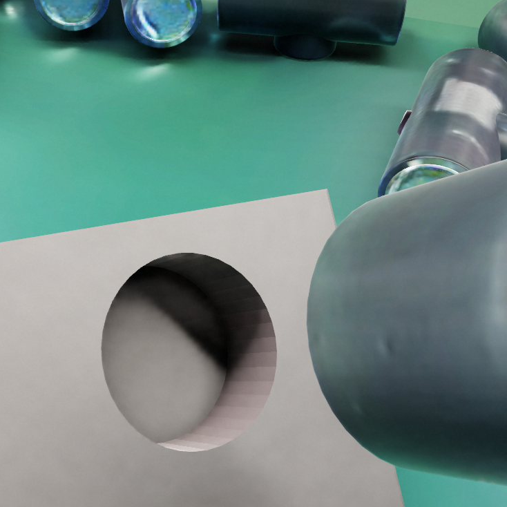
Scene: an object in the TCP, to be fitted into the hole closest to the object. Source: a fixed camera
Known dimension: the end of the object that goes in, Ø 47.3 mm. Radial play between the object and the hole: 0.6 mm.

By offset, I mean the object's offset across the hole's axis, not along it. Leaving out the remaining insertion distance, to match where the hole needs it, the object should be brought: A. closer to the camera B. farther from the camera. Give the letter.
A
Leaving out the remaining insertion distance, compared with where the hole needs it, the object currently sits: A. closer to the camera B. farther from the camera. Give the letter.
B
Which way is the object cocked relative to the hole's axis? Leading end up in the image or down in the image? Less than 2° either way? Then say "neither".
neither
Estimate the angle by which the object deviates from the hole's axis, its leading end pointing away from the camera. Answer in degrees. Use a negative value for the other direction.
0
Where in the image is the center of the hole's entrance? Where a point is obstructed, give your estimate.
x=193, y=349
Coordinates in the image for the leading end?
x=415, y=328
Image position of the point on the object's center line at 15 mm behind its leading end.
x=482, y=324
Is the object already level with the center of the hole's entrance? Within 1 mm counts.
No
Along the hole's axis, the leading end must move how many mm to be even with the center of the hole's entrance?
70.6 mm
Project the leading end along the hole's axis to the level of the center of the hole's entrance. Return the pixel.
x=221, y=345
